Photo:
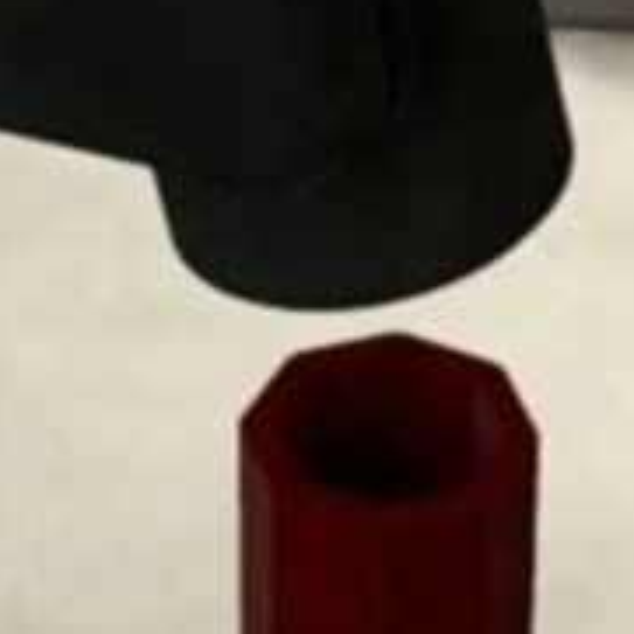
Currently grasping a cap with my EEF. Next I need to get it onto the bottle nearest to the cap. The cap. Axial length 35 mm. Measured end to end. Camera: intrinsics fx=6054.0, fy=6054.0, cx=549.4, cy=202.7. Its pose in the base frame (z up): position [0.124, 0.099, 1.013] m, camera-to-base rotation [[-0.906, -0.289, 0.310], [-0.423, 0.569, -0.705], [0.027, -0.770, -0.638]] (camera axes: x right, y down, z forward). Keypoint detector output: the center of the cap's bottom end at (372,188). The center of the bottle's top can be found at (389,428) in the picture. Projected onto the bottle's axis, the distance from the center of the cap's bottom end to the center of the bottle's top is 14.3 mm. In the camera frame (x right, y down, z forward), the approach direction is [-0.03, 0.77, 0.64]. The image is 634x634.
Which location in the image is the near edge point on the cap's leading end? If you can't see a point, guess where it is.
(367,313)
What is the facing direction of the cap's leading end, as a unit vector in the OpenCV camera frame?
[0.19, 0.80, 0.58]
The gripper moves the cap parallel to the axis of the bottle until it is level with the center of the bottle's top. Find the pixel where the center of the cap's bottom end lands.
(369,449)
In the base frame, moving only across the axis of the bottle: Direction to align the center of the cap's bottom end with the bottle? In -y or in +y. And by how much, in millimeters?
2 mm -y
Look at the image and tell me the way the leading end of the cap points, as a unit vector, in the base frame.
[-0.22, -0.03, -0.98]
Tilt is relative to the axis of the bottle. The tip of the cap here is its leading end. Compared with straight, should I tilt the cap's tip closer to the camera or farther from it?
Farther from the camera.
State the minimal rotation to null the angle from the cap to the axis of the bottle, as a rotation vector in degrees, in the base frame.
[2, -13, 0]
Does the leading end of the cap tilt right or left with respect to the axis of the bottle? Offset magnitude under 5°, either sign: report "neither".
Right
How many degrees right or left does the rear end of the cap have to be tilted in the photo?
12° right.
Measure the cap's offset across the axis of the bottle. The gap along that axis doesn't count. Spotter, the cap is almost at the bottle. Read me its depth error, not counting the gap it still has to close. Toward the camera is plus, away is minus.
+1 mm
